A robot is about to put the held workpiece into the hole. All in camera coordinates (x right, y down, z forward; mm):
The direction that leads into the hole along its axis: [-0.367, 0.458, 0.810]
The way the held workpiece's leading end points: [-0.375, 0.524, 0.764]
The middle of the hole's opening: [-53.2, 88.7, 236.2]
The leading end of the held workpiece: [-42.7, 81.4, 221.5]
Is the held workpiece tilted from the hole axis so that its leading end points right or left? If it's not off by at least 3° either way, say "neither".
neither

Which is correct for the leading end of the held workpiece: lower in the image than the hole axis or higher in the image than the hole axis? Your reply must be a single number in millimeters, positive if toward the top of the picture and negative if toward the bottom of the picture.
-0.8

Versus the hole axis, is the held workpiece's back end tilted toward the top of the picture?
Yes

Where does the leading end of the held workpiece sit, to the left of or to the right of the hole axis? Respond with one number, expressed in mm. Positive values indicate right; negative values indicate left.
3.8
